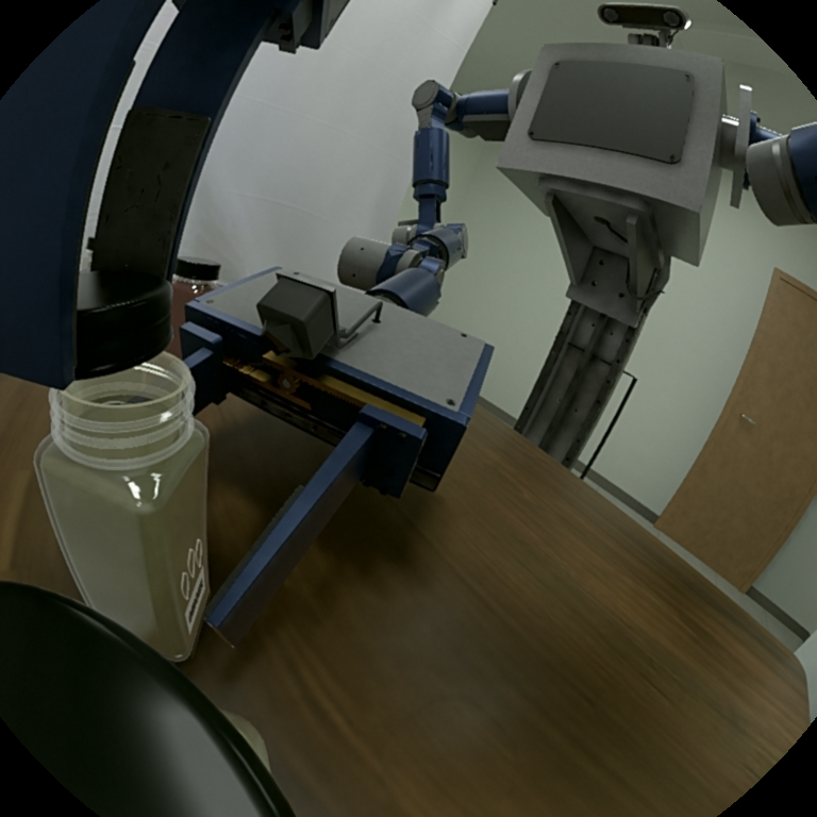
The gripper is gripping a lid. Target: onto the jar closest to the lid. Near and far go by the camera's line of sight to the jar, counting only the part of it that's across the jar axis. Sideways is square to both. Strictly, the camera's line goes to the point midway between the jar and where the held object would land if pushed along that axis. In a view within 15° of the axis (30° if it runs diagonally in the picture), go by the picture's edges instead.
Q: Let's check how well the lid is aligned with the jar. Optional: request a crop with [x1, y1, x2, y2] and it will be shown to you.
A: [0, 150, 330, 480]
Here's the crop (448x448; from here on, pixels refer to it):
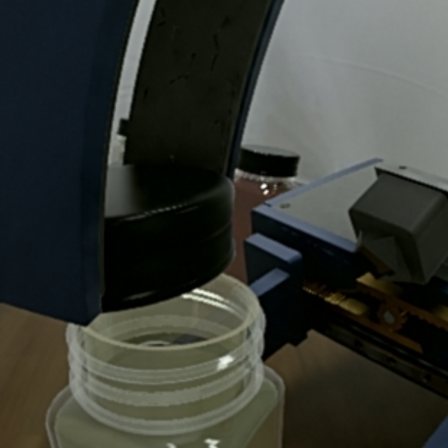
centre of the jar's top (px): (165, 299)
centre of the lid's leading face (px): (126, 259)
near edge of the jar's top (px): (171, 351)
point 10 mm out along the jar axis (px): (168, 242)
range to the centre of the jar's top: 9.0 cm
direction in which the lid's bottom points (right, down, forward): [-0.27, 0.86, 0.44]
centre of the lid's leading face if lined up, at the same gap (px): (166, 269)
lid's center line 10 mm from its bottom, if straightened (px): (130, 201)
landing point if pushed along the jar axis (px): (125, 289)
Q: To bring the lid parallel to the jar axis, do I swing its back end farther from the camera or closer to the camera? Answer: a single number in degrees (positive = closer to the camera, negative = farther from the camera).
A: -0.9
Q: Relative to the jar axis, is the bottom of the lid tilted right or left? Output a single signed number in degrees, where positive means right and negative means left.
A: 6.2
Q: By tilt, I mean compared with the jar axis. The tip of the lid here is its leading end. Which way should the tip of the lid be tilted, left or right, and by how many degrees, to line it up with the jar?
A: Left, 6.2 degrees
